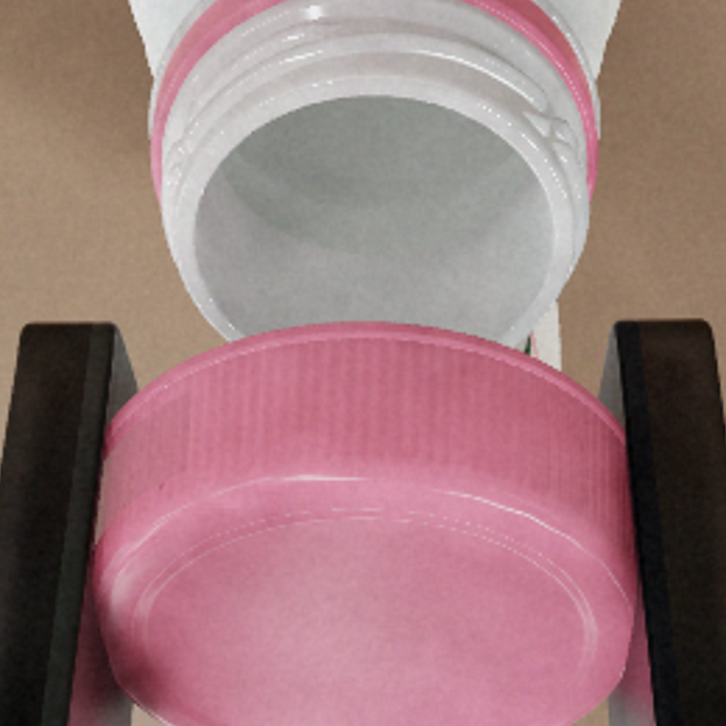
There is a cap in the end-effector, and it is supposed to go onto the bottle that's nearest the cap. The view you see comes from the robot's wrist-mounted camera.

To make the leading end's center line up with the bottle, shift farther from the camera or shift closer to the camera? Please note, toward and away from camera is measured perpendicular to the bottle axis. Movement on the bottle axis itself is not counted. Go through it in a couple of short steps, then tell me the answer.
Leading end at [366, 510], bottle at [374, 248]
Gap along the axis ≈ 26.7 mm
Pushed straight on, it lands at [368, 280]
Its miss has a component of 31.8 px farther from the camera
Scale that way ≈ 9.01 px/mm
Offset = 31.8 / 9.01 = 3.5 mm
Final answer: closer
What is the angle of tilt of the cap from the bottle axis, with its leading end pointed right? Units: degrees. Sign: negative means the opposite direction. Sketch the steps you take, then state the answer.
Leading end at [366, 510]
10 mm back along its center line: [364, 625]
If it were straight, that would be at [365, 617]
The difference has a component of 0.9 px left
At about 14.29 px/mm, that's 0.9 / 14.29 = 0.1 mm
Its tail end leans asin(0.1 / 10) = 1° that way, so its leading end points right
Final answer: 1
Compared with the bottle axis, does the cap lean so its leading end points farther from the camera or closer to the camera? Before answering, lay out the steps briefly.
If it were straight, the cap would be seen about 48° from end-on
It's seen about 53° from end-on
Its tail end leans 53 - 48 = 5° farther from the camera, so its leading end points closer to the camera
Final answer: closer
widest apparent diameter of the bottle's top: 408 px
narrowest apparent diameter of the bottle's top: 319 px
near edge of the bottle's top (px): [375, 73]
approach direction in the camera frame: [0.00, -0.68, 0.74]
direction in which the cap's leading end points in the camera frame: [0.01, -0.74, 0.67]
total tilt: 5°
